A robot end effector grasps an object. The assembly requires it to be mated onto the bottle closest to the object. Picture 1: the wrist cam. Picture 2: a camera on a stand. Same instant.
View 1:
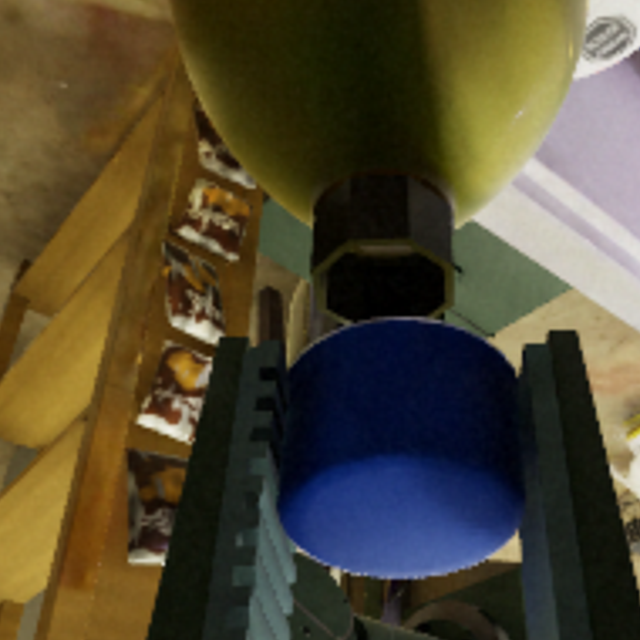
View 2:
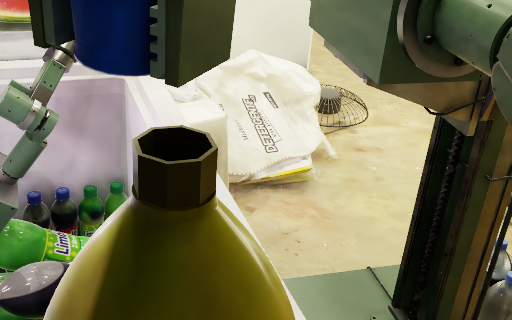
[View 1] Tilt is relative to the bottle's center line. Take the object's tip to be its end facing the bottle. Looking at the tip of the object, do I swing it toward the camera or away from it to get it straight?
Toward
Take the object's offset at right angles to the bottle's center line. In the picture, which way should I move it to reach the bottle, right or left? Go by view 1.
left
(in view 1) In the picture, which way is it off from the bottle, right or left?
right
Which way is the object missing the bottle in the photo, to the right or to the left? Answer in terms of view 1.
It's missing it to the right.
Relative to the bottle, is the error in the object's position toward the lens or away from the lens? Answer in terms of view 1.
Toward the lens
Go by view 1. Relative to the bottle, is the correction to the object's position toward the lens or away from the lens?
Away from the lens
